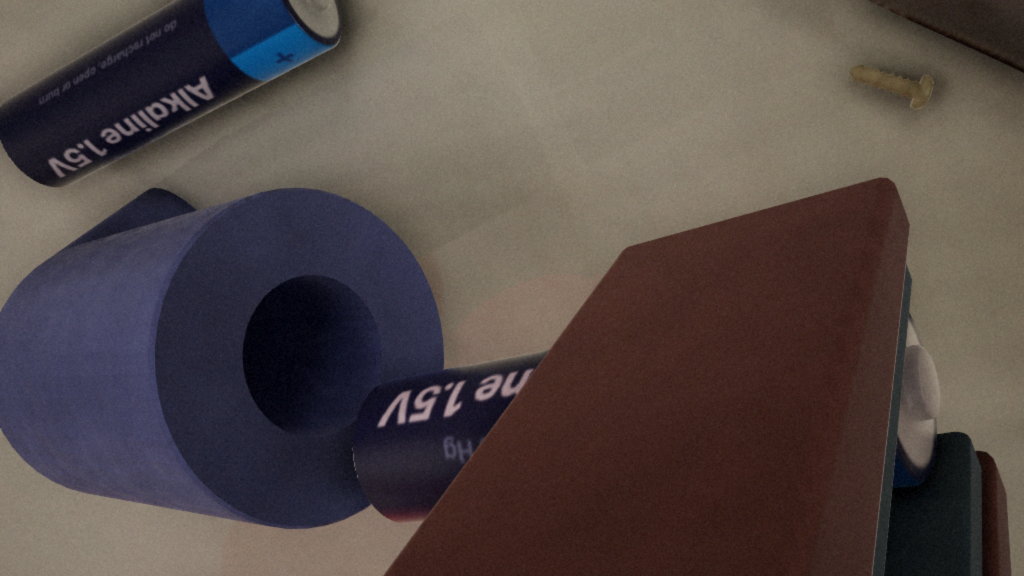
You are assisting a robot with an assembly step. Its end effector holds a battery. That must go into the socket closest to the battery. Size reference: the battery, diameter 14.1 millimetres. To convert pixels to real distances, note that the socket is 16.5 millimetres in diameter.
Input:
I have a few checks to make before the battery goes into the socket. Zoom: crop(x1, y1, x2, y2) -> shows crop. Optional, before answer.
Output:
crop(130, 116, 590, 576)
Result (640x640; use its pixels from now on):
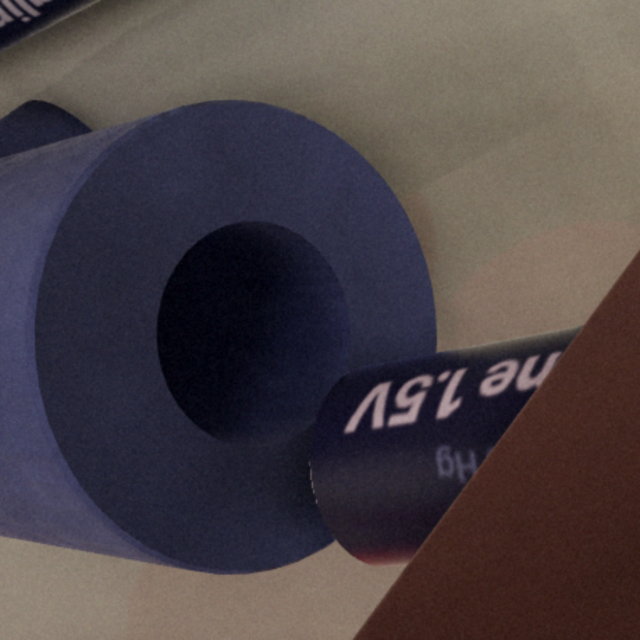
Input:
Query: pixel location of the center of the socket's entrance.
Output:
[258, 333]
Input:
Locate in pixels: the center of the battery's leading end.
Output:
[376, 465]
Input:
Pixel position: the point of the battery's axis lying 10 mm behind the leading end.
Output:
[486, 451]
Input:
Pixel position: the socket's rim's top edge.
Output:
[262, 221]
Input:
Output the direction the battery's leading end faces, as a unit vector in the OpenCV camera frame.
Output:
[-0.80, 0.19, 0.57]
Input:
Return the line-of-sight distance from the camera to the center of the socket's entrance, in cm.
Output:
10.3 cm
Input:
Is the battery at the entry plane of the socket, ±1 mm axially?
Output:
No
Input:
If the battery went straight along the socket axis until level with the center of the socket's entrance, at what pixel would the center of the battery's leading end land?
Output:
[312, 461]
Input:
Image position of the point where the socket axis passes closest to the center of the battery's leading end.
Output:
[321, 330]
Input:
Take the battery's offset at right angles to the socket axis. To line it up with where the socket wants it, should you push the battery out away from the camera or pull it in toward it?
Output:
Pull in
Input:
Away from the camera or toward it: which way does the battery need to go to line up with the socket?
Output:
toward
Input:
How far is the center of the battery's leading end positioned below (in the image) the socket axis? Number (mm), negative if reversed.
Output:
9.4
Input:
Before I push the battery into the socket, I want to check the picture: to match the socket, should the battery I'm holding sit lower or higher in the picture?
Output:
higher
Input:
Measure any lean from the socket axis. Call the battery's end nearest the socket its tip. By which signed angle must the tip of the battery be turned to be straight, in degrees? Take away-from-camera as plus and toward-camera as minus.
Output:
+9°
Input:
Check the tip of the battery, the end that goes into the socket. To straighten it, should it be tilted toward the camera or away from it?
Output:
Away from it
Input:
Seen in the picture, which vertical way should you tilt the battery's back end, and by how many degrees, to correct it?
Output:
Down, 7°
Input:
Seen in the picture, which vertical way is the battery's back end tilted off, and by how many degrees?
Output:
Up, 7°
